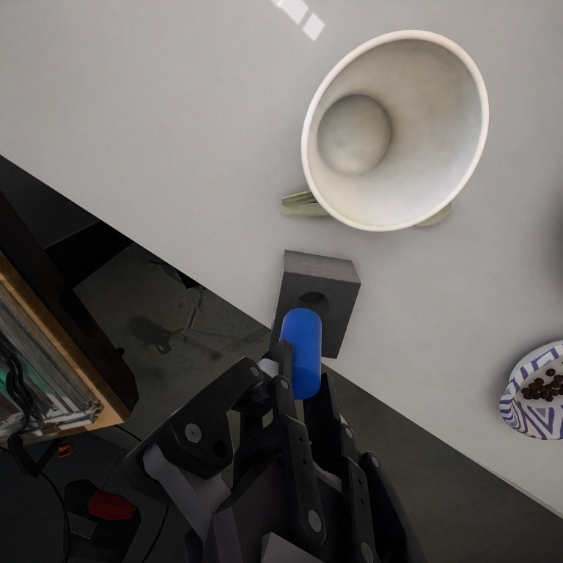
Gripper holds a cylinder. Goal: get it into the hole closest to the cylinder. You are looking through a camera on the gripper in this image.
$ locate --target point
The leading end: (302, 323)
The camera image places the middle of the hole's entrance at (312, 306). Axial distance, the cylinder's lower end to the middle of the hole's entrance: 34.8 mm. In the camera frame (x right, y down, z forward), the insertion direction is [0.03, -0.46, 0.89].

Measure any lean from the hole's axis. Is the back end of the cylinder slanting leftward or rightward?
It slants leftward.

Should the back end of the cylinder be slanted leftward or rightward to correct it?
It should be slanted rightward.

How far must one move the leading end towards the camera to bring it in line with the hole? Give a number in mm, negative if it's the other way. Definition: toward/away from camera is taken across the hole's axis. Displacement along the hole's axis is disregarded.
-7

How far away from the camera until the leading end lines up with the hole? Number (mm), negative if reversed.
7
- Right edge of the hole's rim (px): (330, 305)
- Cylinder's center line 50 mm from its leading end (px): (297, 371)
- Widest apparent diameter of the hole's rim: 35 px
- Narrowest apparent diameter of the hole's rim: 29 px
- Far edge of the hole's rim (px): (313, 321)
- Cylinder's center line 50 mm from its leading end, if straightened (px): (304, 370)
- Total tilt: 5°
